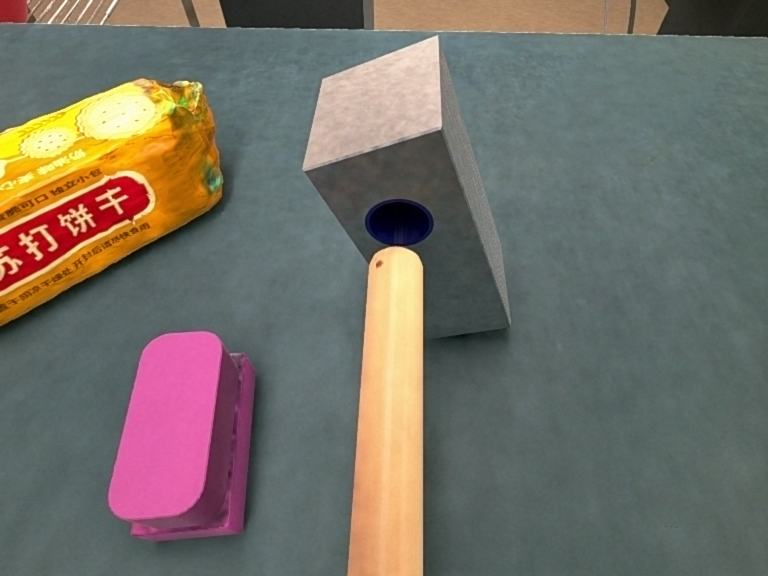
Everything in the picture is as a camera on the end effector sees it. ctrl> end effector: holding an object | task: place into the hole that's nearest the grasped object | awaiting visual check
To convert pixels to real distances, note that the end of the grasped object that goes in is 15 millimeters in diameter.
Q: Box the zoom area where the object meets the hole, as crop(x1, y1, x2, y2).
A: crop(230, 90, 610, 470)
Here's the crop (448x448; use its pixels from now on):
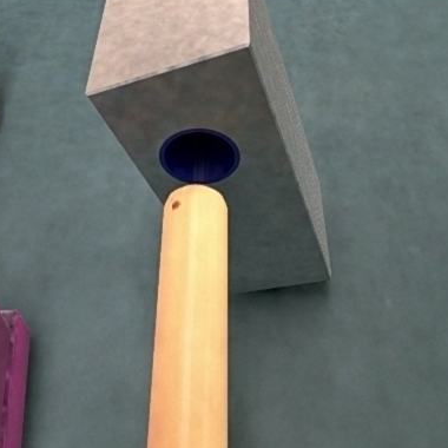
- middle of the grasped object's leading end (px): (196, 192)
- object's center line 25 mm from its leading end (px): (192, 288)
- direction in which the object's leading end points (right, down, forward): [0.04, -0.87, 0.49]
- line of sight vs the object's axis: 56.2 degrees
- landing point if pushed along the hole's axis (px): (198, 143)
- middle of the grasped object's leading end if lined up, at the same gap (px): (197, 206)
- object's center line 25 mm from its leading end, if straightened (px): (192, 283)
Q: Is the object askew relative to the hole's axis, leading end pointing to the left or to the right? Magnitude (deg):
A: 0.3 degrees left
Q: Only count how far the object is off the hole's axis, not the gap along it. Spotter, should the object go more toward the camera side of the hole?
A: No
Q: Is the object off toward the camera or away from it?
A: toward
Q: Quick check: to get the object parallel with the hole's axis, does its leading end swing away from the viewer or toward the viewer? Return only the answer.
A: away
